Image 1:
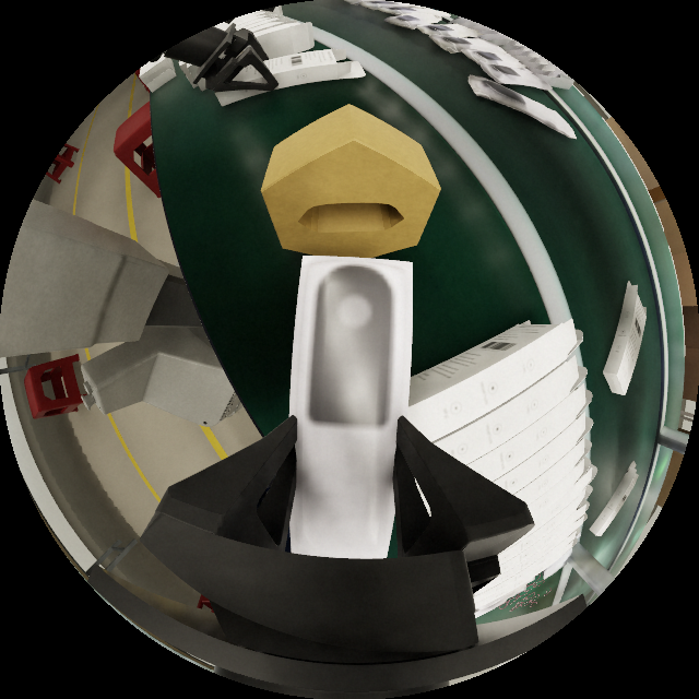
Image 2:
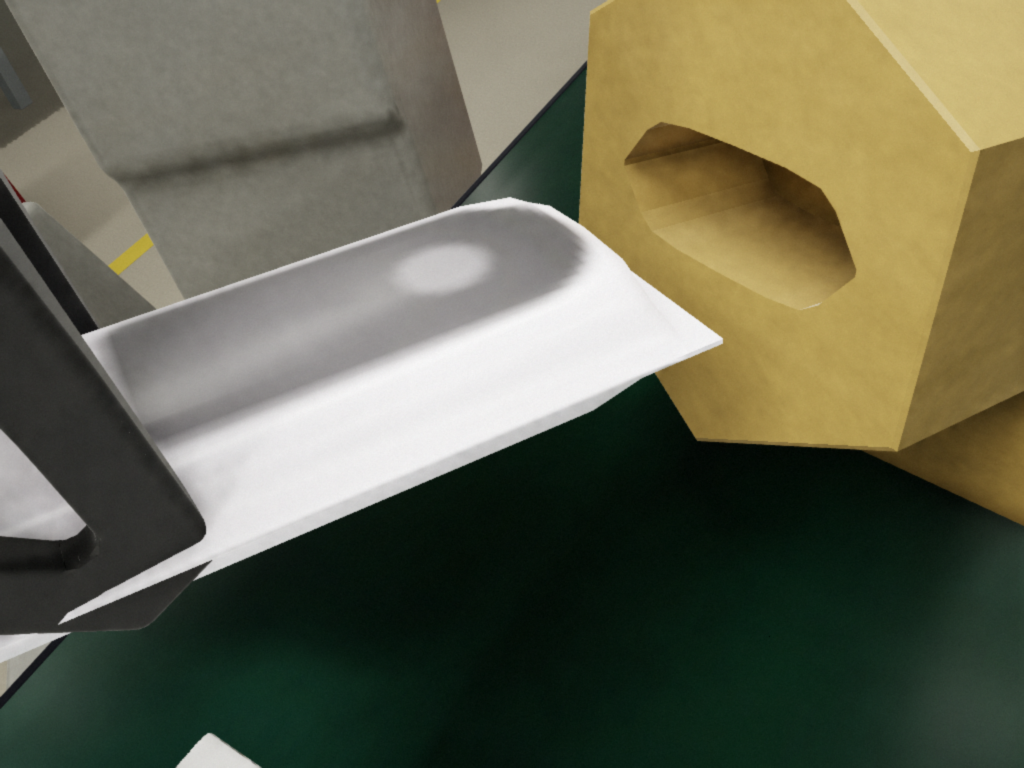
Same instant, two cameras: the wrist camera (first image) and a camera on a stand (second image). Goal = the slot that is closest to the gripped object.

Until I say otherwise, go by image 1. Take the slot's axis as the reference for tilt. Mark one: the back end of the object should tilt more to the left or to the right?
right

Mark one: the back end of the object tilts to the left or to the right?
left

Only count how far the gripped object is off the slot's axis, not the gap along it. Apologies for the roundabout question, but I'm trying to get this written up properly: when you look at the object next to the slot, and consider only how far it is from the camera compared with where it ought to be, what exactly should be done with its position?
Move it closer to the camera

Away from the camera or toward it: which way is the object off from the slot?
away

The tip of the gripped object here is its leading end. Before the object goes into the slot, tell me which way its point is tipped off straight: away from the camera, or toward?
Toward
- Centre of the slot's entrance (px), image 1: (351, 218)
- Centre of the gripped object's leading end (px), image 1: (357, 257)
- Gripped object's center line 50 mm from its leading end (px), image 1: (351, 361)
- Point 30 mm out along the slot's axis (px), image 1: (354, 264)
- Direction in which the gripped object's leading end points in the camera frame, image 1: [0.06, -1.00, 0.07]
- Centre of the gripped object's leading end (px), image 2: (620, 264)
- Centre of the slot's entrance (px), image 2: (726, 211)
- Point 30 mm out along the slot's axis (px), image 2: (585, 252)
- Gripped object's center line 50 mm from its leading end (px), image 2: (326, 376)
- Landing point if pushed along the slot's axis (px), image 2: (733, 231)
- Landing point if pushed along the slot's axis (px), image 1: (355, 221)

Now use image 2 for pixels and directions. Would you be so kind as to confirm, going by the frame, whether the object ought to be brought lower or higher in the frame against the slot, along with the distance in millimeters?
Higher, 3.4 mm

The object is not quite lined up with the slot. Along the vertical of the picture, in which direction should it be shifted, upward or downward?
Upward
